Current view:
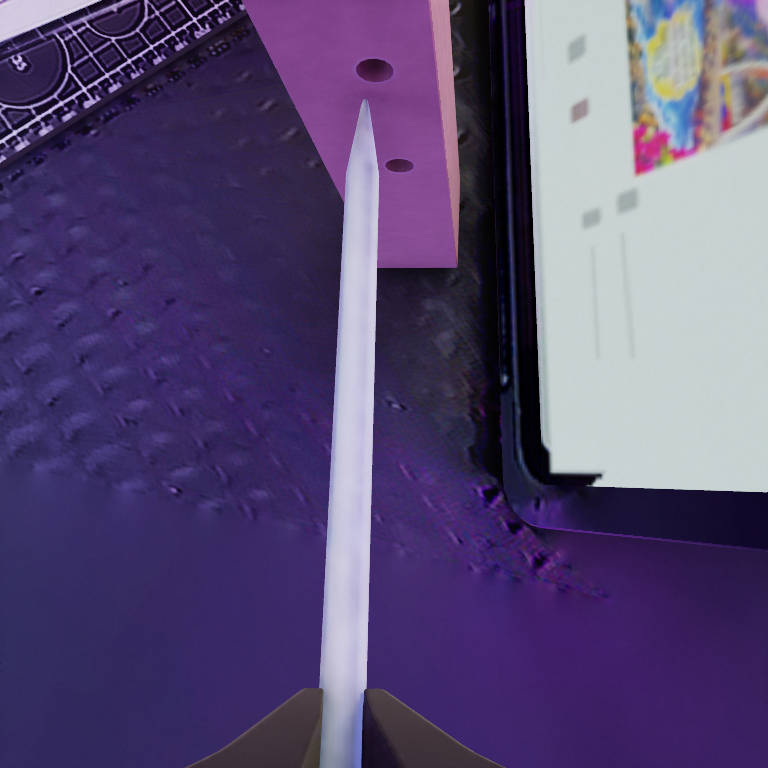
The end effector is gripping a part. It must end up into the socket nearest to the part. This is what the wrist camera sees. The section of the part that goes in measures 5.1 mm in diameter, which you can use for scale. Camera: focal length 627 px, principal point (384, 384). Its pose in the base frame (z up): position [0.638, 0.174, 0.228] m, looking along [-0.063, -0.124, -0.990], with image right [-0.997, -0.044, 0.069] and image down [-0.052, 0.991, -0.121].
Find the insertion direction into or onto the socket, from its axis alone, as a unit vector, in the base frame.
[0.00, -1.00, 0.00]
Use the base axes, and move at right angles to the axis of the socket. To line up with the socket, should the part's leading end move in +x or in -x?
-x
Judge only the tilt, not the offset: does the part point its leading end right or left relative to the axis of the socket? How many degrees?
Left, 0.7°
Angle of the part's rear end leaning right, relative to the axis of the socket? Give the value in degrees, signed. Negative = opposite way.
0.7
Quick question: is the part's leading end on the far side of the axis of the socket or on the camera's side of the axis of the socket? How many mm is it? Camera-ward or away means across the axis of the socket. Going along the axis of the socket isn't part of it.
Far side, 7 mm
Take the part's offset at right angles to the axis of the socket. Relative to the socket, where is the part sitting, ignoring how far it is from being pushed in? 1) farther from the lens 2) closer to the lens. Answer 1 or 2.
1
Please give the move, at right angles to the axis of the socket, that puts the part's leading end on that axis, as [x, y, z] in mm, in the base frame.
[-1.4, 0.0, 7.1]
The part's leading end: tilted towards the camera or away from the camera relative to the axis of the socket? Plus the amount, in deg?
Away, 15.1°
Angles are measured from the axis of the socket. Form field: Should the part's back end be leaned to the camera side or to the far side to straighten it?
The back end should be leaned 15.1° to the far side.
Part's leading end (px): (365, 100)
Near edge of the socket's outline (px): (375, 58)
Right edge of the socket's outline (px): (393, 72)
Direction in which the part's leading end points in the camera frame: [0.02, -0.93, 0.38]
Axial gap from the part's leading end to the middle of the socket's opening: 2 mm
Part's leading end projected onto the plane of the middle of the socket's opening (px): (365, 92)
